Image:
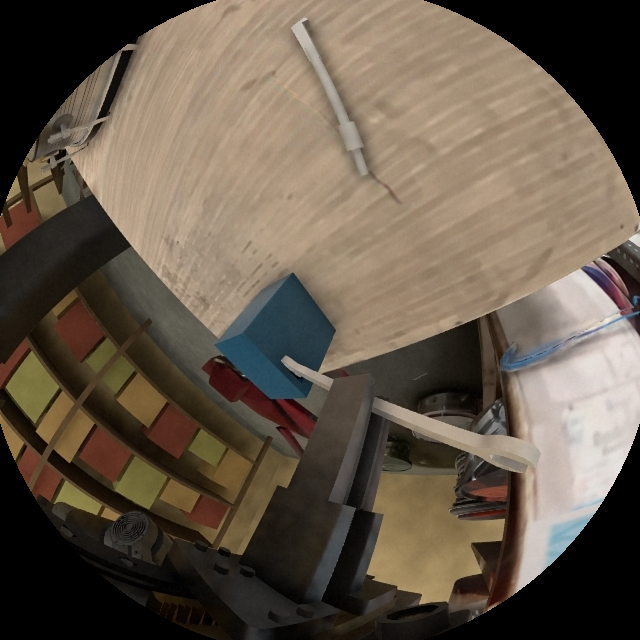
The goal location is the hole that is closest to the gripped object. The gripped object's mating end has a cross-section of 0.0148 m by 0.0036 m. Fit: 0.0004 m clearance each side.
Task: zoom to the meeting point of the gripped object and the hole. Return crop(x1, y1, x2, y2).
crop(200, 240, 370, 410)
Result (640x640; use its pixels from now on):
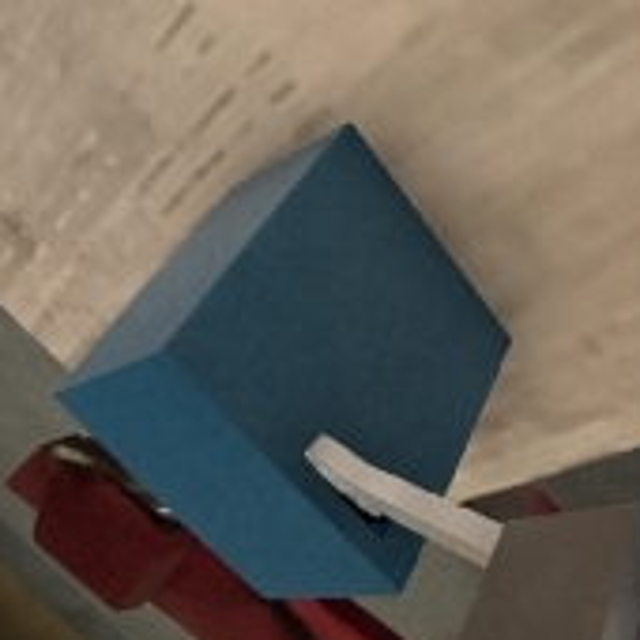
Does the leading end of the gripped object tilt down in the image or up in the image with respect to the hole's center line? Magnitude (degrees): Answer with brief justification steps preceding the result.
Leading end at (328, 465)
30 mm back along its center line: (428, 515)
If it were straight, that would be at (477, 436)
The difference has a component of 68.3 px down in the image
At about 7.48 px/mm, that's 68.3 / 7.48 = 9.1 mm
Its back end leans asin(9.1 / 30) = 18° that way, so its leading end points up in the image
Final answer: 18° up
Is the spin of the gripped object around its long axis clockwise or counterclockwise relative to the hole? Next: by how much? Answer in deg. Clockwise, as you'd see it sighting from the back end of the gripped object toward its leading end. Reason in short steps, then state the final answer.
Across its leading end, its midline runs from (321, 474) to (336, 457)
Matched to the hole, that would run from (321, 473) to (336, 457)
So it's rolled about 2° counterclockwise
Final answer: 2° counterclockwise
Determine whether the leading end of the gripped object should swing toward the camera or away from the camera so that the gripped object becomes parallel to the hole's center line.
toward
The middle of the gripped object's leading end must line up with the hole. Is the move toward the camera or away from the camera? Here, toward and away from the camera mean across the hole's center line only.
away
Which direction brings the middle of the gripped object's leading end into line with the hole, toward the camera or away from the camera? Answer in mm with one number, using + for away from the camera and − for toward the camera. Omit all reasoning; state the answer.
9.3
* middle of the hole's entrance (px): (360, 502)
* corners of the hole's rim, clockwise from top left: (337, 463), (391, 520), (382, 539), (326, 482)
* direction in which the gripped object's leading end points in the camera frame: [-0.55, -0.05, 0.84]
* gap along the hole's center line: 3.8 mm
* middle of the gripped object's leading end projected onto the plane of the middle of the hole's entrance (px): (312, 468)
